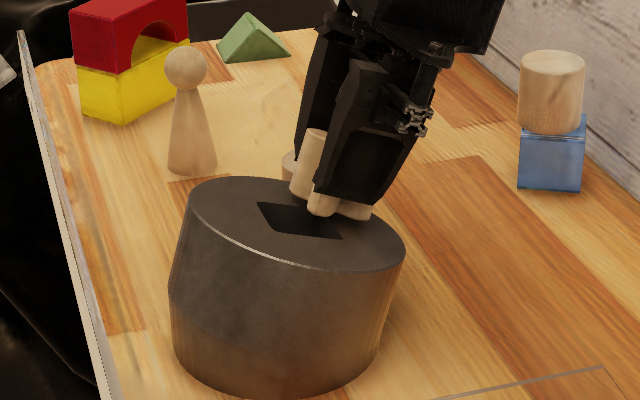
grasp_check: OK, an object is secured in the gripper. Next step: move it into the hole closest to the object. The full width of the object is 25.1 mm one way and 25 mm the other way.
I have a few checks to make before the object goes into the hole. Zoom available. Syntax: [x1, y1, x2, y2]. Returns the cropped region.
[210, 90, 480, 360]
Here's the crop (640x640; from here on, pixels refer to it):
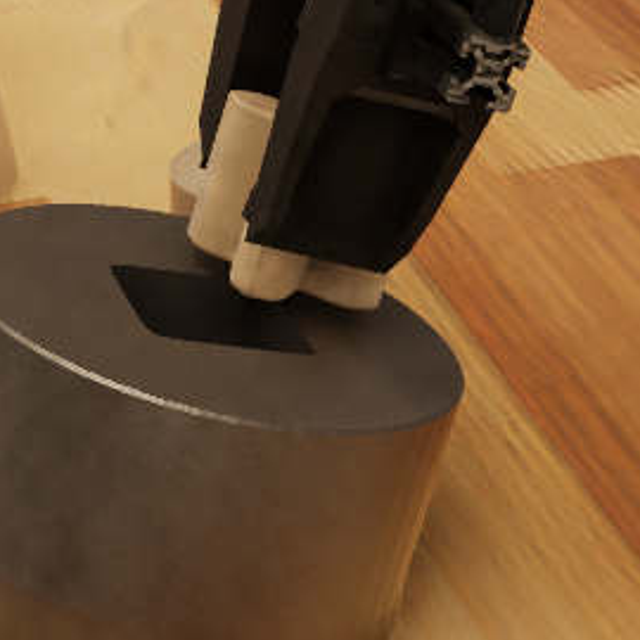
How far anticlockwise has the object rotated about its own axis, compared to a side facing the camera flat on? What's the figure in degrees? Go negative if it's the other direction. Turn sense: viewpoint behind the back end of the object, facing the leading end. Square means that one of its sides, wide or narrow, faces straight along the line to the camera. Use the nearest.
32
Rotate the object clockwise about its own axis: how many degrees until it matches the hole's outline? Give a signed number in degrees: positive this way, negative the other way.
8
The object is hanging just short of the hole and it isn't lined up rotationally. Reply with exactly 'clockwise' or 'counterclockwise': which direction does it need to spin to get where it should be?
clockwise
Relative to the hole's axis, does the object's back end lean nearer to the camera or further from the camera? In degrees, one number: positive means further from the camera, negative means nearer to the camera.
0
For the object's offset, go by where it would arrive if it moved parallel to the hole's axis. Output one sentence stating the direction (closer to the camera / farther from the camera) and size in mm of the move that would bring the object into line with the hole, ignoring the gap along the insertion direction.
Move it 18.4 mm closer to the camera.
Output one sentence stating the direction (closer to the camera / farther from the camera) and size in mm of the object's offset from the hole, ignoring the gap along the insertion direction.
The object is 18.4 mm farther from the camera.
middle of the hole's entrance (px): (210, 308)
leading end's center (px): (278, 273)
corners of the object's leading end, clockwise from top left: (179, 233), (312, 248), (379, 314), (242, 300)
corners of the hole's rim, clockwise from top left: (104, 261), (266, 283), (319, 357), (150, 336)
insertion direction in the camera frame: [-0.26, 0.91, 0.33]
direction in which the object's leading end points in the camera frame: [-0.28, 0.90, 0.32]
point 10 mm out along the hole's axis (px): (226, 249)
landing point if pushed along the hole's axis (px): (275, 285)
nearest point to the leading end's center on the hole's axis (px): (213, 296)
